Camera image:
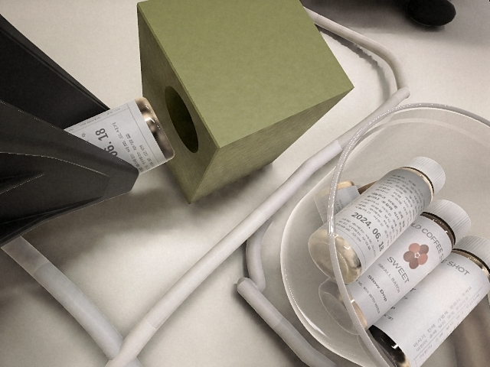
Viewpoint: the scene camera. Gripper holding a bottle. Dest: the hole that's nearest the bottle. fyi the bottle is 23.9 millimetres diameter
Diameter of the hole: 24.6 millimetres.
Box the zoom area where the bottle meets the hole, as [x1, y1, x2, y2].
[80, 60, 230, 210]
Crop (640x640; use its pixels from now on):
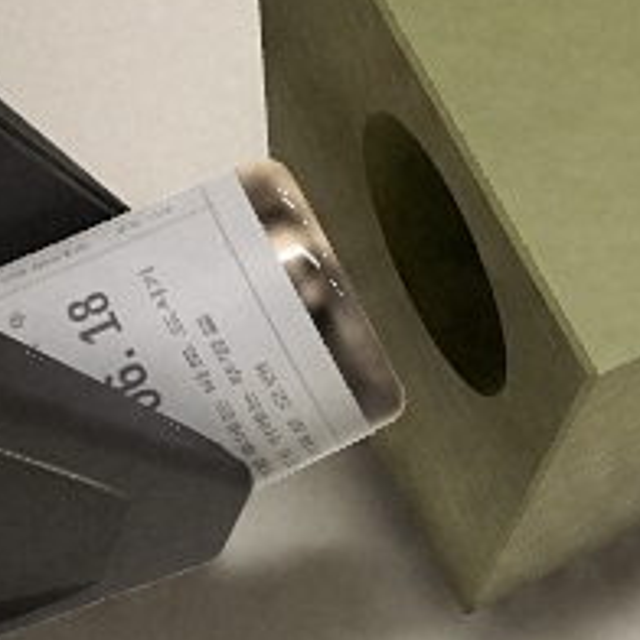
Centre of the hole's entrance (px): (432, 259)
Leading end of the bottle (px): (348, 284)
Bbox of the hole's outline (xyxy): [362, 111, 506, 397]
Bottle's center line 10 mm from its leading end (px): (236, 335)
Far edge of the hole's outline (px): (397, 272)
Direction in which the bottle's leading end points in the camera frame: [0.87, -0.46, 0.17]
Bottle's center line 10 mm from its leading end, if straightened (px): (233, 328)
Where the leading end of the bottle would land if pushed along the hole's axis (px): (416, 258)
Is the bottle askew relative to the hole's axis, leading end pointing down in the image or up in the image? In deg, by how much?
Up, 3 degrees
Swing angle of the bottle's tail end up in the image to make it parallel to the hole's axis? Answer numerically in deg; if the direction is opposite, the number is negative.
3
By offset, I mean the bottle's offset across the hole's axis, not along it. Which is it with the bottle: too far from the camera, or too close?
Too far from the camera, 4.6 mm.
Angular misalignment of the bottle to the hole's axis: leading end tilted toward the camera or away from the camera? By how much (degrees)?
Toward, 11 degrees
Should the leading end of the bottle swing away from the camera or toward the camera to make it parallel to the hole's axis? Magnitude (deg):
Away, 11 degrees
